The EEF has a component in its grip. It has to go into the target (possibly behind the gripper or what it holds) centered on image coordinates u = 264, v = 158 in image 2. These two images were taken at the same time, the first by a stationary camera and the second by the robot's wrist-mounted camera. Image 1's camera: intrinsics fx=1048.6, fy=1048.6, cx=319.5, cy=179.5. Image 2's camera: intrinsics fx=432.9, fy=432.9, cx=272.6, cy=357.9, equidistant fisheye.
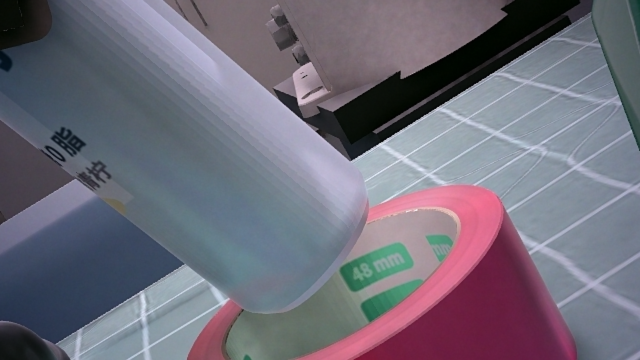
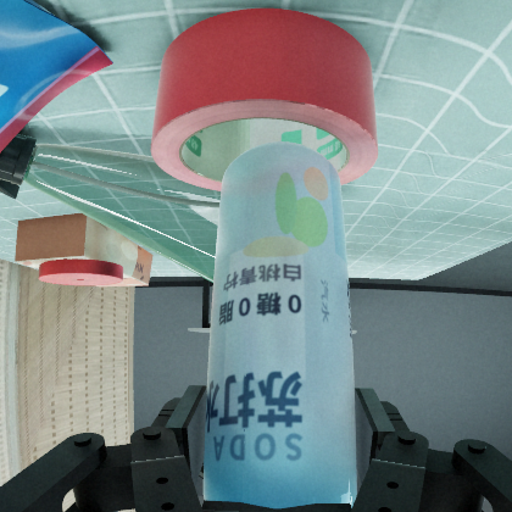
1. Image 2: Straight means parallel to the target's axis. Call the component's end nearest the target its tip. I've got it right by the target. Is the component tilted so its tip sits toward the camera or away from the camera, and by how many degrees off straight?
Tip away from the camera, 19.0°
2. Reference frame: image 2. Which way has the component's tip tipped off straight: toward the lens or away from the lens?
Away from the lens, by 19.0°.
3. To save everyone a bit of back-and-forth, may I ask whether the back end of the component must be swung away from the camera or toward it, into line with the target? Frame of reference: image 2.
Away
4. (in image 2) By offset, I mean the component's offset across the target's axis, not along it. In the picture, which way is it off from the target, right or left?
right
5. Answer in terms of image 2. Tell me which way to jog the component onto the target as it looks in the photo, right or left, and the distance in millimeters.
Left, 7.7 millimeters
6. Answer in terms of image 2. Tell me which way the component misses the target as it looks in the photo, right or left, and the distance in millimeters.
Right, 7.7 millimeters
